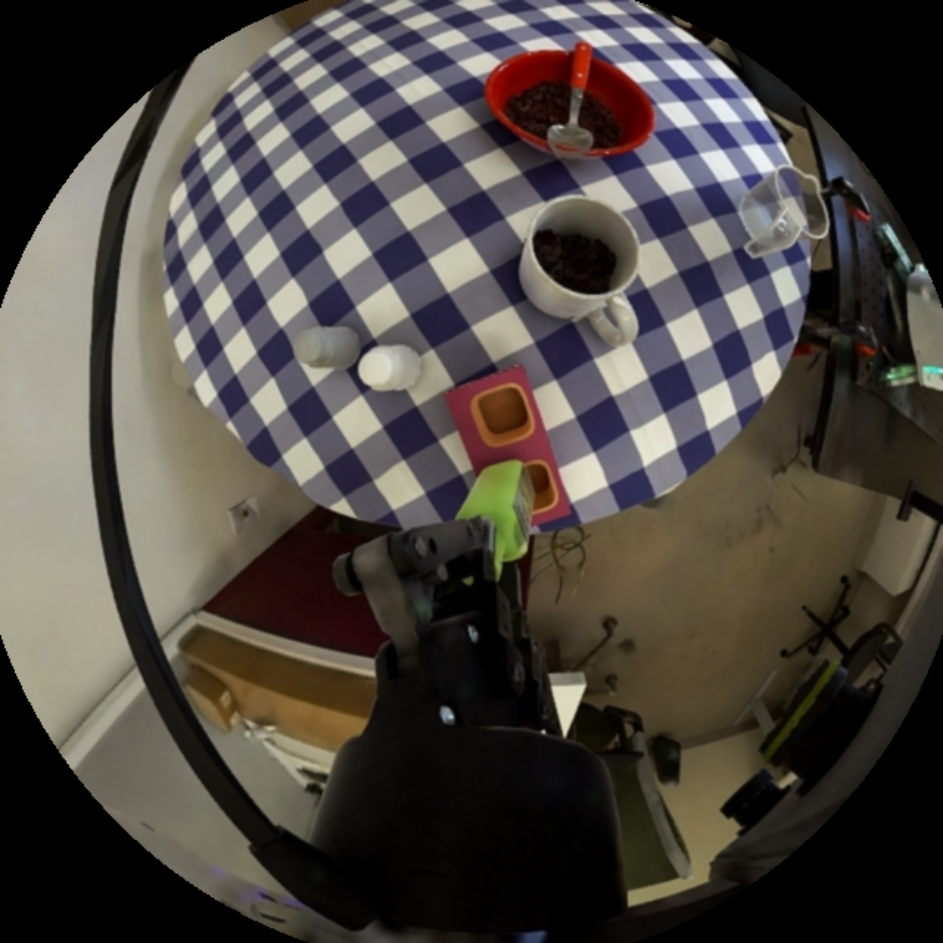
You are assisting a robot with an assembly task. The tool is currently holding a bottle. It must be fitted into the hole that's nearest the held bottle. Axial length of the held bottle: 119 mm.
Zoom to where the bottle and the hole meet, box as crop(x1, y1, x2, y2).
crop(430, 380, 580, 530)
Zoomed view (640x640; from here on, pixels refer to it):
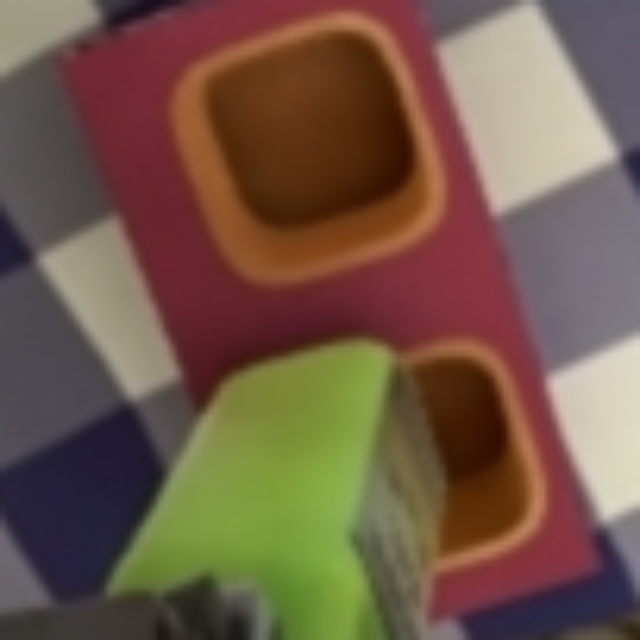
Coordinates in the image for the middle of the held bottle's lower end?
(331, 445)
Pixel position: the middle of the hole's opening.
(421, 465)
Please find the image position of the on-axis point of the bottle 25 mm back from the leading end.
(312, 503)
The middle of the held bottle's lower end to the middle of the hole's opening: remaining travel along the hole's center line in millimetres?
Unclear at this size: roughly 0 to 30 mm. A closer look would help.
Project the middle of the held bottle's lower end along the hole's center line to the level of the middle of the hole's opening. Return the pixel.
(330, 425)
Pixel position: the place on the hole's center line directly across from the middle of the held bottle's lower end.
(425, 486)
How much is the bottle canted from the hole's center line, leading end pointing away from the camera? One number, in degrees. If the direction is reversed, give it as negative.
-3
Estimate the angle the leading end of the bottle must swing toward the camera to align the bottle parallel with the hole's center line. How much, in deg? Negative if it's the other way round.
-3
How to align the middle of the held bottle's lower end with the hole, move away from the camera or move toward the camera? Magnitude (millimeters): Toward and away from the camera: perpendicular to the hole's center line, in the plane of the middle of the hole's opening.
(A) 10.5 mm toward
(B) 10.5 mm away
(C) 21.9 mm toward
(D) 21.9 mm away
B
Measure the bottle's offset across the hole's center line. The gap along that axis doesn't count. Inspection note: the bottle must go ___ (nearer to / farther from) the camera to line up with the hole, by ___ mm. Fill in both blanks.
Farther from, 10.5 mm
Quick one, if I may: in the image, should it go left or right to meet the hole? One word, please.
right
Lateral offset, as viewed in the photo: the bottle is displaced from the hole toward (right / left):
Left
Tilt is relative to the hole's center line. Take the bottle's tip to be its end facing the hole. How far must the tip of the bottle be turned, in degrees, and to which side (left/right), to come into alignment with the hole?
8 degrees, left
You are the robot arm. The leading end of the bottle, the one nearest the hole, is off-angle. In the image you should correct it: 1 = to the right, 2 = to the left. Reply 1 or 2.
2
